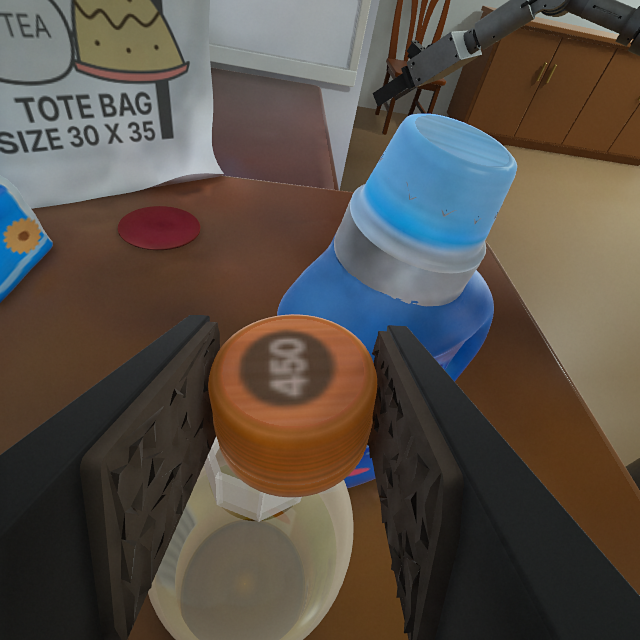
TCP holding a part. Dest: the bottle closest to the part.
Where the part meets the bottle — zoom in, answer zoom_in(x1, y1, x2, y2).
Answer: zoom_in(110, 270, 410, 570)
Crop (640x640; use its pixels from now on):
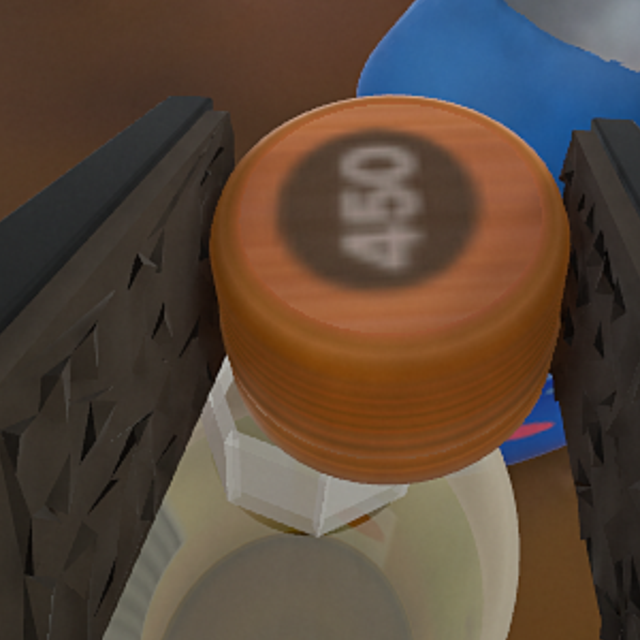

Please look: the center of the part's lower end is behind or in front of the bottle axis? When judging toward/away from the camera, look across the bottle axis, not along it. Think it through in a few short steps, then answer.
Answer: Lower end at [393, 327], bottle at [327, 349]
Gap along the axis ≈ 5.1 mm
Pushed straight on, it lands at [387, 352]
Its miss has a component of 6.4 px away from the viewer
Scale that way ≈ 8.83 px/mm
Offset = 6.4 / 8.83 = 0.7 mm
Answer: Behind

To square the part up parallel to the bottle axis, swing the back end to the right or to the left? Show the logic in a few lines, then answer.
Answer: Lower end at [393, 327]
10 mm back along its center line: [392, 266]
If it were straight, that would be at [405, 272]
The difference has a component of 13.6 px to the left
At about 10.85 px/mm, that's 13.6 / 10.85 = 1.3 mm
Its back end leans asin(1.3 / 10) = 7° that way, so its lower end points to the right
Answer: Right

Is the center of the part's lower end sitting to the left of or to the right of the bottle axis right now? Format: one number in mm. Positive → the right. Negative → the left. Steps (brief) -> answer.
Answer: Lower end at [393, 327], bottle at [327, 349]
Gap along the axis ≈ 5.1 mm
Pushed straight on, it lands at [387, 352]
Its miss has a component of 59.9 px to the right
Scale that way ≈ 9.63 px/mm
Offset = 59.9 / 9.63 = 6.2 mm
Answer: 6.2
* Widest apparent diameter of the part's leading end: 321 px
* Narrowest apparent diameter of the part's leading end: 279 px
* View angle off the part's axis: 33°
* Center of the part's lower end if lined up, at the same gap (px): [330, 324]
